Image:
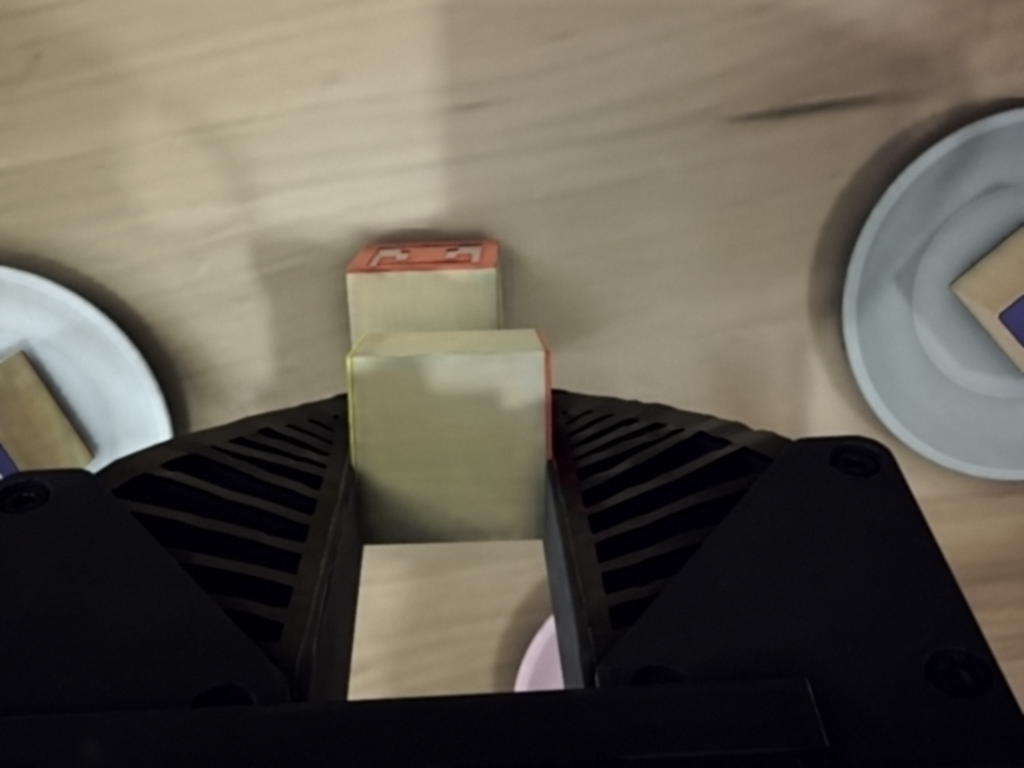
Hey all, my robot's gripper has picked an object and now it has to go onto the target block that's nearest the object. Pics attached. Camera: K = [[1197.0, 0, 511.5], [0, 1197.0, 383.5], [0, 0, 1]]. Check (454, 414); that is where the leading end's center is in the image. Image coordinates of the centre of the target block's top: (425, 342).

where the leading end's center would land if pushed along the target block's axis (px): (463, 369)

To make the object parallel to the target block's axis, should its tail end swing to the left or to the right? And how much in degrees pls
left, 1°
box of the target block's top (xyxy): [344, 263, 503, 419]

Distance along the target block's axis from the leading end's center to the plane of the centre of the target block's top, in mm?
Can't tell exactly when looking along the axis: roughly 13 to 38 mm. A look from the side would help.

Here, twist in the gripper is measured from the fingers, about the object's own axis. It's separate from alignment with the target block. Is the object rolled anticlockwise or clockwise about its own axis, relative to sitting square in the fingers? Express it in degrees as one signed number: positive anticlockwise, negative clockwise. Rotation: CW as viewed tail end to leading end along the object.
-1

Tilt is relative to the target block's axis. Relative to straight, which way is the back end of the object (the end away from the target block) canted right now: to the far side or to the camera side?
Camera side

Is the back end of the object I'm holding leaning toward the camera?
Yes.
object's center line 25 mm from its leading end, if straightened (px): (444, 463)

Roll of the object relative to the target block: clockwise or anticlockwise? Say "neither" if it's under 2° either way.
neither
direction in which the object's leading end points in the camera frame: [-0.03, -0.16, 0.99]

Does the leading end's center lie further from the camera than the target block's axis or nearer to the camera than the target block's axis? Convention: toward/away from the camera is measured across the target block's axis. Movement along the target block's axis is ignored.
further
